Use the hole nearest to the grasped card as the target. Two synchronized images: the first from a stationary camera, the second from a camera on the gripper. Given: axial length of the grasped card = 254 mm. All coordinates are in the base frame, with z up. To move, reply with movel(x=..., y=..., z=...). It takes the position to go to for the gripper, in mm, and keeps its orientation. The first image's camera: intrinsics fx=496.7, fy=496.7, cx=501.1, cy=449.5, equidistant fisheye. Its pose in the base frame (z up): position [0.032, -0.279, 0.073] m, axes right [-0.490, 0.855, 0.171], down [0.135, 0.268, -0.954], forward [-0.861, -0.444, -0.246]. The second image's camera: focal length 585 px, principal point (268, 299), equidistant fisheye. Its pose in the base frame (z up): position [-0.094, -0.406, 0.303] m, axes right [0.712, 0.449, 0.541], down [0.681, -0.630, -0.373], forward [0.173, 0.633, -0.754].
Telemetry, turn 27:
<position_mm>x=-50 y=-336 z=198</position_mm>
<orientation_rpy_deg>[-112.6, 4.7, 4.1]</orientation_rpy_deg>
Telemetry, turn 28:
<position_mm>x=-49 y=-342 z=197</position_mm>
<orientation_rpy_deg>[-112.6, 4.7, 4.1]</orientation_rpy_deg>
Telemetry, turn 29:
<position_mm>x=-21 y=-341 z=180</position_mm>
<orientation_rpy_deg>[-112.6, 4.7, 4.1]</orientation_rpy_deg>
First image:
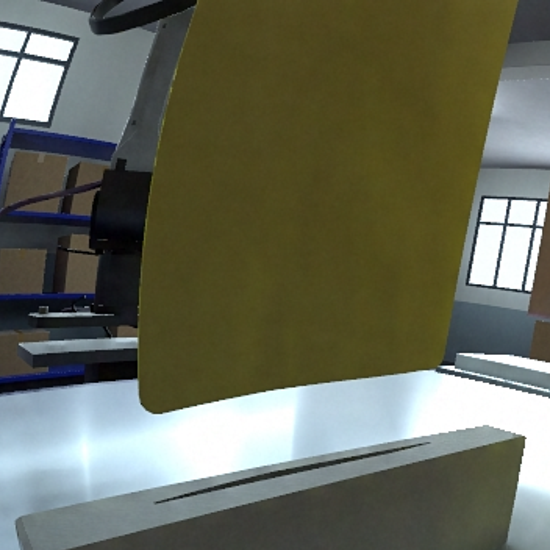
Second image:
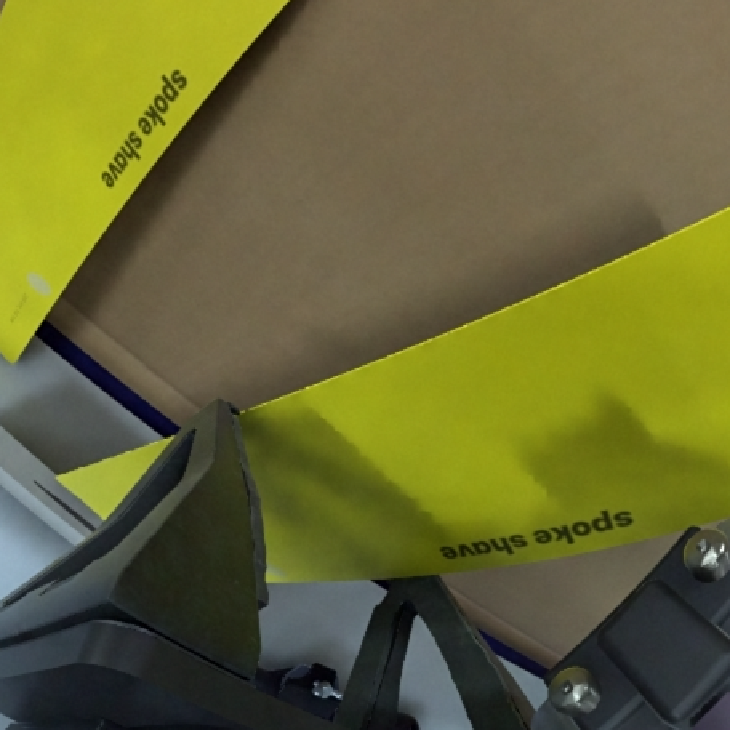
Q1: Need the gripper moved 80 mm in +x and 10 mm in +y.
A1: movel(x=59, y=-331, z=180)
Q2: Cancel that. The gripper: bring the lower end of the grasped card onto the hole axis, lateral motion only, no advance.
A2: movel(x=-24, y=-344, z=180)
